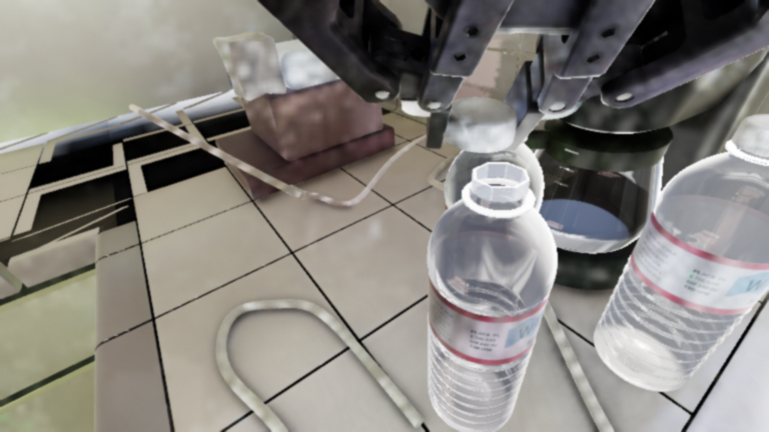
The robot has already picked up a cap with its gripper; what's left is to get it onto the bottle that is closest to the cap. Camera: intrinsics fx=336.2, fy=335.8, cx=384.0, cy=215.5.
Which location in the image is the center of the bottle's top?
[500, 174]

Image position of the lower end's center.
[476, 135]

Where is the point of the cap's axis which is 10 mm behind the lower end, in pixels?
[481, 113]

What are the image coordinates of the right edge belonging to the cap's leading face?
[513, 139]

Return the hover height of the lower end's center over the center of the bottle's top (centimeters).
1.52

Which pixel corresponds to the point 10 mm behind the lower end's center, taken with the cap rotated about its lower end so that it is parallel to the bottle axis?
[478, 112]

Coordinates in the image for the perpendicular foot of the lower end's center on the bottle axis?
[504, 141]

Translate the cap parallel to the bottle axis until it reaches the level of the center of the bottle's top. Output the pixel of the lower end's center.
[474, 166]

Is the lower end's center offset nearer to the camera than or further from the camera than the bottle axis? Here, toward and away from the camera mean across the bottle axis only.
Further

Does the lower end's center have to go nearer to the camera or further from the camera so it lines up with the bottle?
Nearer

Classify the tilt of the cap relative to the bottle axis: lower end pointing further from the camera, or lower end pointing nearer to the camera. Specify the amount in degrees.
4° further

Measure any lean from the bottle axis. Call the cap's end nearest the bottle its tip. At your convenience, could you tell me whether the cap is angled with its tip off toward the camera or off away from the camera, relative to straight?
Away

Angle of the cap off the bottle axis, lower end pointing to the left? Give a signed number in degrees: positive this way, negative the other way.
5

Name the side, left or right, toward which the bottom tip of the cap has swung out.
left

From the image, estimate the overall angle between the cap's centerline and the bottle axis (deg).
7
